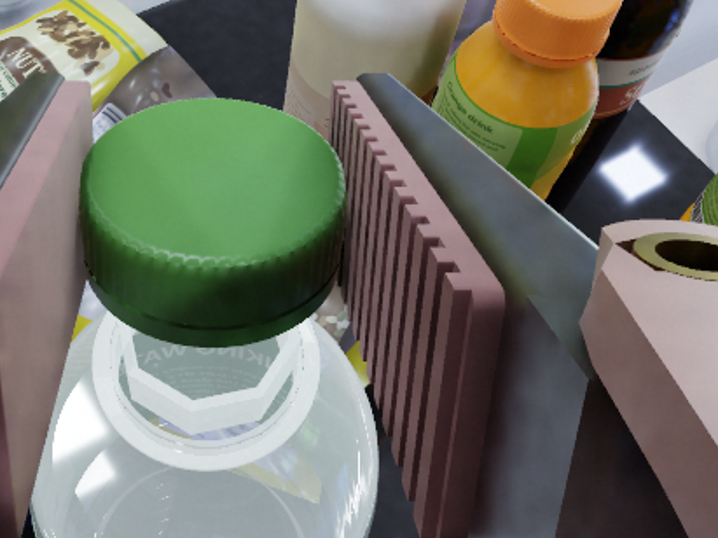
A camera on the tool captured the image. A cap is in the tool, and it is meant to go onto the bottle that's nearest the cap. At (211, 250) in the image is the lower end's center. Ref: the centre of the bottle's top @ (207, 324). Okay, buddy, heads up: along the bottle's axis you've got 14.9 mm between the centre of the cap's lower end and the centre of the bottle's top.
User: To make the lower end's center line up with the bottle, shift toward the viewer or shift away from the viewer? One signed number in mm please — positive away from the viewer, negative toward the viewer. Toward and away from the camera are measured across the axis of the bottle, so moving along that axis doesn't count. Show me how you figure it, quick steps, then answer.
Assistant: Lower end at (211, 250), bottle at (207, 324)
Gap along the axis ≈ 14.9 mm
Pushed straight on, it lands at (209, 311)
Its miss has a component of 13.0 px away from the viewer
Scale that way ≈ 6.95 px/mm
Offset = 13.0 / 6.95 = 1.9 mm
=> -1.9
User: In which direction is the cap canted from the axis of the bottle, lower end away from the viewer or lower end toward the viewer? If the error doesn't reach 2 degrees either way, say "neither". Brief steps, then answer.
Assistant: If it were straight, the cap would be seen about 32° from end-on
It's seen about 46° from end-on
Its top leans 46 - 32 = 14° away from the viewer, so its lower end points toward the viewer
=> Toward
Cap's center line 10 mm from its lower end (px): (212, 182)
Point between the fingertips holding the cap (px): (210, 163)
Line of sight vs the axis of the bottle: 27 degrees
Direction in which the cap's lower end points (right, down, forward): [-0.02, 0.70, 0.72]
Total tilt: 15 degrees
